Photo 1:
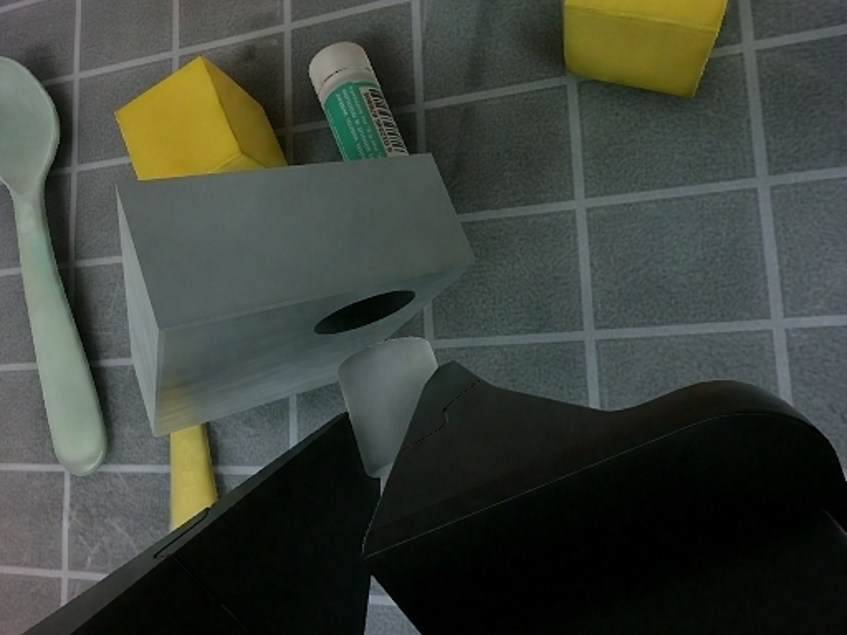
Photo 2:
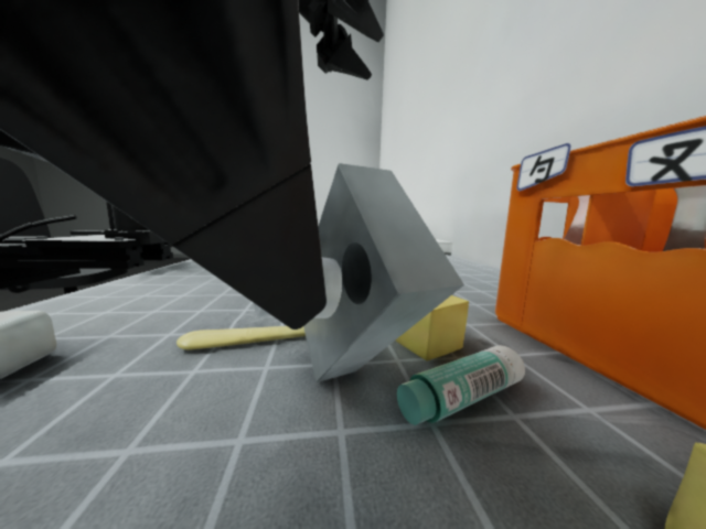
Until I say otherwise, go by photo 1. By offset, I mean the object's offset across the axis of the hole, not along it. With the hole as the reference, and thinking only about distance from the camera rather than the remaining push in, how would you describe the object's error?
Further from the camera than the target

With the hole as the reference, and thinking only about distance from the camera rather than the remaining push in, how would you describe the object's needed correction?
Closer to the camera

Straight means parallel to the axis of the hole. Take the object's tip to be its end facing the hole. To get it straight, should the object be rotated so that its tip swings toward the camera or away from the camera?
Toward the camera

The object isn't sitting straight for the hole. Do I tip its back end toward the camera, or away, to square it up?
Away

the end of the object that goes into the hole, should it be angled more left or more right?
left

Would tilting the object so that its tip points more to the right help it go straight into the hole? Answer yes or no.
no
